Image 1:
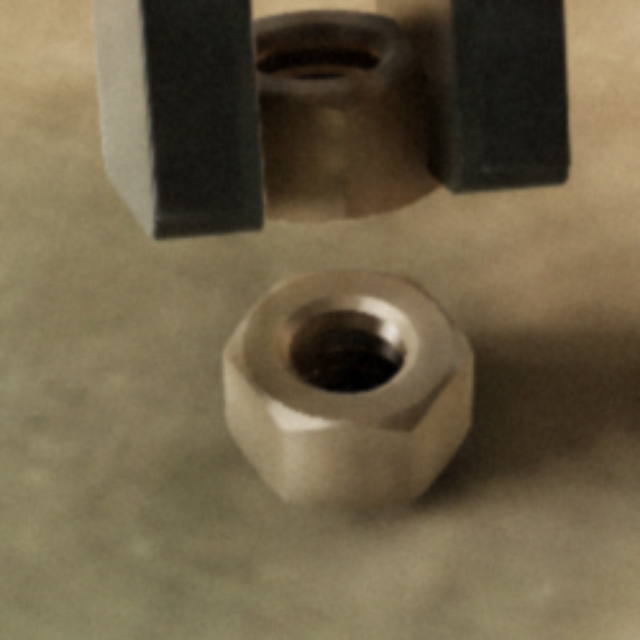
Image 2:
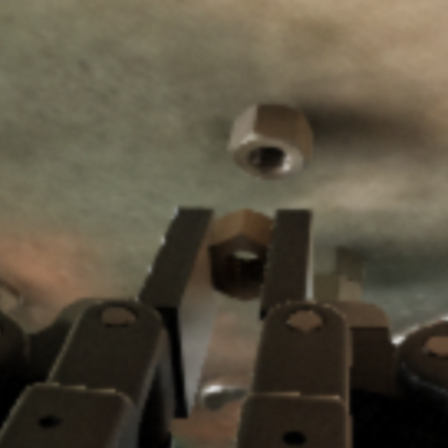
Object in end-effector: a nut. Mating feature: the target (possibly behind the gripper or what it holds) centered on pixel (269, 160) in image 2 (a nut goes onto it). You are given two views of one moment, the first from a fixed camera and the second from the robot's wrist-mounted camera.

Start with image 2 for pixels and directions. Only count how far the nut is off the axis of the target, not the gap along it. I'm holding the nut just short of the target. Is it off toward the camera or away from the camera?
It's off away from the camera.
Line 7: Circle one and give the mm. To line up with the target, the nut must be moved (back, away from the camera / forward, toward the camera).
Forward, toward the camera, 2.0 mm
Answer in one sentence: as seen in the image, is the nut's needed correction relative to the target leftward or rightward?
Its needed correction is rightward.
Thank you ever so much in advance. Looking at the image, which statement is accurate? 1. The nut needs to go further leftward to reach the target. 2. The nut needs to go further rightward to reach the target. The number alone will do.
2
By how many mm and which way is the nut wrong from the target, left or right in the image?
1.6 mm left
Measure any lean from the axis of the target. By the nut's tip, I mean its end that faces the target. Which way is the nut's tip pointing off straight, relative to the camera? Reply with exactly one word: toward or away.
away
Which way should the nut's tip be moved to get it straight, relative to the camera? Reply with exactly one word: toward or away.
toward
